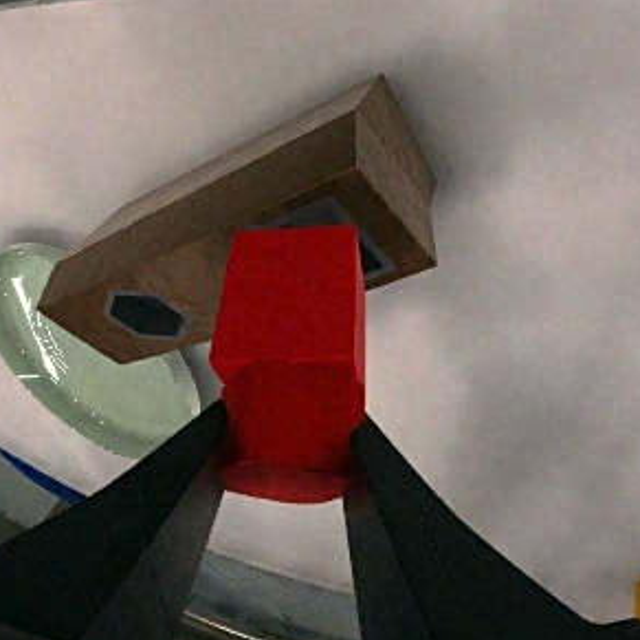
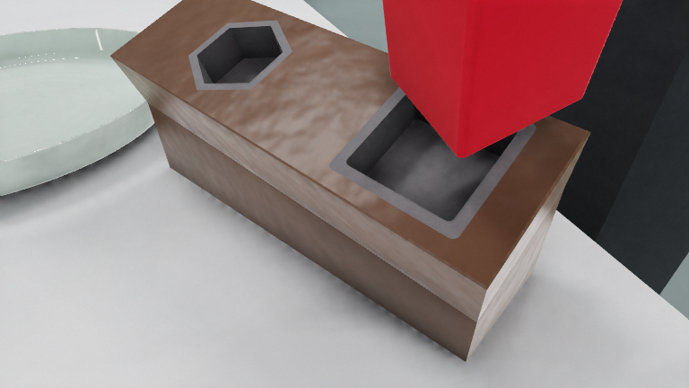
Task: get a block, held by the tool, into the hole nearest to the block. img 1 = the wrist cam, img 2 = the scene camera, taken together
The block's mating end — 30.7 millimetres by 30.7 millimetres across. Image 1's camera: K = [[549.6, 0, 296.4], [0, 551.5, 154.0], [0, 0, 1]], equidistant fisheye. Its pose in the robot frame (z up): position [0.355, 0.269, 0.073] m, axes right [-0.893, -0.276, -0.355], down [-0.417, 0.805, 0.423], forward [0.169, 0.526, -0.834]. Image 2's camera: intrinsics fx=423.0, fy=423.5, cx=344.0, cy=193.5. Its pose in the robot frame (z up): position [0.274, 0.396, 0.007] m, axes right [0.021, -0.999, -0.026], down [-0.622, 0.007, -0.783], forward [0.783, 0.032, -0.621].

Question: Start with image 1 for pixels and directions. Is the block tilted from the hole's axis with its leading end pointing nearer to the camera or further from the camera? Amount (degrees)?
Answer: 0°
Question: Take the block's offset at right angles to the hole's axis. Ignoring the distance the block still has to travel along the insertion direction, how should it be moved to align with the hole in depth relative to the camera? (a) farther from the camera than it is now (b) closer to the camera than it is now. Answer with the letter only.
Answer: a
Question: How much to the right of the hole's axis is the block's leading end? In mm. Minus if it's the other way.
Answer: -2.5
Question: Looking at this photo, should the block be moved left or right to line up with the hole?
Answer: It should be moved right.
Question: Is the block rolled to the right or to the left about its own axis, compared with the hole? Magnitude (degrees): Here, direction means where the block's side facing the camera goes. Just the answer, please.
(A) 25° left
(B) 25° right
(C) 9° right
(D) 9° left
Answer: B
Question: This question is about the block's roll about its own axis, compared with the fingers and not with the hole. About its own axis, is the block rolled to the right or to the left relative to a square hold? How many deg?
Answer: 12° left
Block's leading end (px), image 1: [302, 266]
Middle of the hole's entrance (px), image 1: [312, 256]
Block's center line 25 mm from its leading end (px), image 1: [295, 348]
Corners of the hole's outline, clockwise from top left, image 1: [238, 244], [327, 206], [384, 267], [300, 297]
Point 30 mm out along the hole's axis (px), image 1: [305, 344]
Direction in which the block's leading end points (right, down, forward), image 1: [0.07, -0.65, 0.76]
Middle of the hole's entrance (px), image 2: [430, 146]
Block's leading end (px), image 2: [480, 85]
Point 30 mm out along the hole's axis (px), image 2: [428, 50]
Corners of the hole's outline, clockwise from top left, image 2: [413, 85], [519, 129], [450, 223], [343, 162]
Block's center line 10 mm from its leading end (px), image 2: [484, 49]
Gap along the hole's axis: 13.8 mm
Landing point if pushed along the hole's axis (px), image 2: [475, 125]
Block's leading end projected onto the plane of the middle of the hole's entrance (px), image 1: [306, 227]
